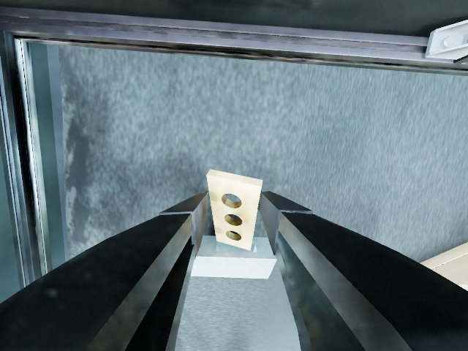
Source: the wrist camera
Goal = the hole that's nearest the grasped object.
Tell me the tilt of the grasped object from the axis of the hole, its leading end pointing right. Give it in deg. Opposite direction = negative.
0

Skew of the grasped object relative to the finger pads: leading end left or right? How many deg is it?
0 deg

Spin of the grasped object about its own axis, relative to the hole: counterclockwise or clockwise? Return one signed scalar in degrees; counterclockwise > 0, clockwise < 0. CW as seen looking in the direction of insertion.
-14

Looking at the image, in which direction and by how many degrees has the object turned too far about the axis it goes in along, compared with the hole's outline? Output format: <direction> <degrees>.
clockwise 14

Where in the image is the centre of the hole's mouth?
(236, 245)

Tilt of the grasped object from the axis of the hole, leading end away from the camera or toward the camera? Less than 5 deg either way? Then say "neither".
neither

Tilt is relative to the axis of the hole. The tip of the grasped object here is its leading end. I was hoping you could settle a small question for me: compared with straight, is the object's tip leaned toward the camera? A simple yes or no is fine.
Yes

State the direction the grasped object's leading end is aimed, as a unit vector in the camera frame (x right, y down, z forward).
[0.00, 0.76, 0.65]

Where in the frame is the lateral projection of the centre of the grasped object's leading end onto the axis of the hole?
(236, 242)

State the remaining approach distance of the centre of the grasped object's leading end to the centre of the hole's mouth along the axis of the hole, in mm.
5.1 mm

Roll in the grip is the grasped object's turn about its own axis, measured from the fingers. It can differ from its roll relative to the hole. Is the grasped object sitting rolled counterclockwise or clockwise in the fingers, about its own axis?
clockwise

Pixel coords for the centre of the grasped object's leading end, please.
(233, 242)

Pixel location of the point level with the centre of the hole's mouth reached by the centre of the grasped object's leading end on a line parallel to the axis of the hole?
(233, 245)

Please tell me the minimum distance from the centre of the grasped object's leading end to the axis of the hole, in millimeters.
2.0 mm
